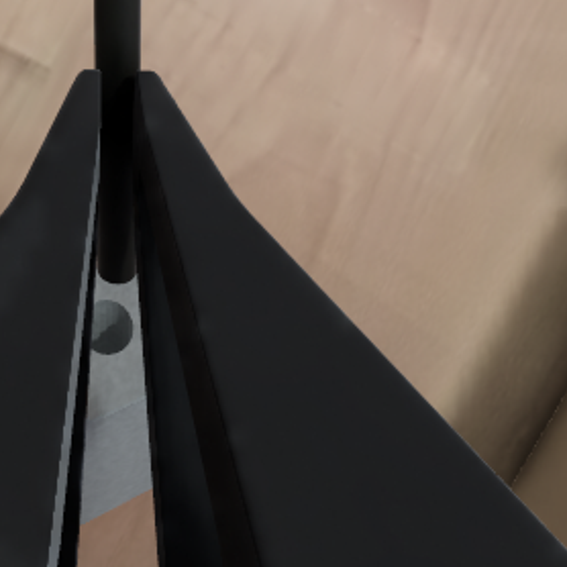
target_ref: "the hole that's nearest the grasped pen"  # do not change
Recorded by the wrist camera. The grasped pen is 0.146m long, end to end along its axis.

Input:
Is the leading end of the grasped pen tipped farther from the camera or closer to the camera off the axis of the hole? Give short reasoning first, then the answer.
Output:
If it were straight, the grasped pen would be seen about 34° from end-on
It's seen about 47° from end-on
Its tail end leans 47 - 34 = 13° farther from the camera, so its leading end points closer to the camera
Answer: closer

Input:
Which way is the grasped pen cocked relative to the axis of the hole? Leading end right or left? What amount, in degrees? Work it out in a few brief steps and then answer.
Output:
Leading end at (117, 270)
30 mm back along its center line: (118, 128)
If it were straight, that would be at (119, 155)
The difference has a component of 1.7 px left
At about 6.01 px/mm, that's 1.7 / 6.01 = 0.3 mm
Its tail end leans asin(0.3 / 30) = 1° that way, so its leading end points right
Answer: right, 1°

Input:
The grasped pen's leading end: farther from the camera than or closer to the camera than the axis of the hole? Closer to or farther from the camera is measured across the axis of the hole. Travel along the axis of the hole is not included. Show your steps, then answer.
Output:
Leading end at (117, 270), hole at (106, 326)
Gap along the axis ≈ 27.1 mm
Pushed straight in, it lands at (115, 349)
Its miss has a component of 22.8 px closer to the camera
Scale that way ≈ 4.75 px/mm
Offset = 22.8 / 4.75 = 4.8 mm
Answer: closer

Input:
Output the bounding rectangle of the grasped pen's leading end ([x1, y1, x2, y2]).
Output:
[96, 255, 137, 286]

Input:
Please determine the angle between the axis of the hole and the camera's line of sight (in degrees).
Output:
29°

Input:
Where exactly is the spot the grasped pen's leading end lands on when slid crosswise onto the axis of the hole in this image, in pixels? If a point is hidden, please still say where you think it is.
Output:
(107, 247)

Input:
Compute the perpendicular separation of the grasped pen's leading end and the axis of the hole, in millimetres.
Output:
5.2 mm
